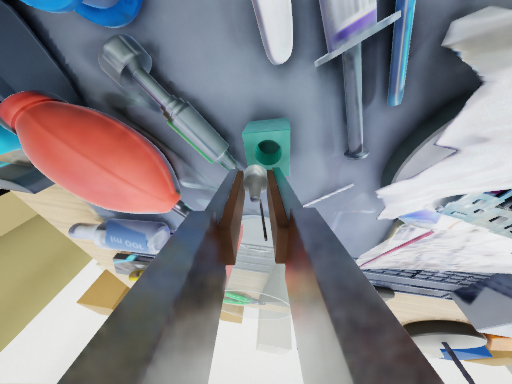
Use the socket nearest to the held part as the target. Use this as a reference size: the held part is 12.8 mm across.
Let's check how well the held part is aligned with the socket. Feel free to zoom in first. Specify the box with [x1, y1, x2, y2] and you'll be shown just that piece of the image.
[180, 110, 330, 260]
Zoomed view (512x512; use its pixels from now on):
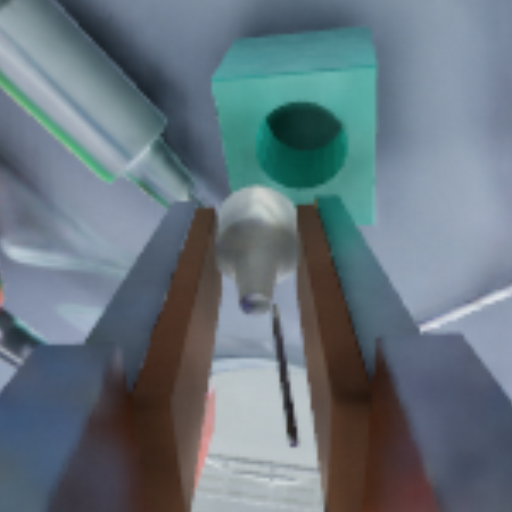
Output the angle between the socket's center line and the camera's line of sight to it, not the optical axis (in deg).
24 deg
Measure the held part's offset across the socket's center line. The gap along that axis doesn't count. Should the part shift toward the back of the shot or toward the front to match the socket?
Toward the front
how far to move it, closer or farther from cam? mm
closer, 7 mm
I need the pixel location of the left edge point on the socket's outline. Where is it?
(254, 139)
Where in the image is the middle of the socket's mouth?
(300, 147)
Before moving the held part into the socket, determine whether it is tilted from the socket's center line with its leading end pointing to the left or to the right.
Left
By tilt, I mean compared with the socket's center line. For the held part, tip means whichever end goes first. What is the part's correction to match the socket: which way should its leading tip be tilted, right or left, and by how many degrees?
Right, 6 degrees
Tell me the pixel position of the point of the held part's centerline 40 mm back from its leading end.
(250, 438)
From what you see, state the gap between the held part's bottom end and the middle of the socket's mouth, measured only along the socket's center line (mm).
15 mm
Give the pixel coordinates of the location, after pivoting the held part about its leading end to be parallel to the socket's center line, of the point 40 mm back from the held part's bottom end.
(211, 430)
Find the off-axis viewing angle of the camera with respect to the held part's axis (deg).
34 deg
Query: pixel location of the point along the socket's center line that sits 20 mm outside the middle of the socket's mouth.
(293, 205)
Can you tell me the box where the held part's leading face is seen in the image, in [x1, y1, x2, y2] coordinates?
[217, 186, 297, 253]
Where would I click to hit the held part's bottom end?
(257, 221)
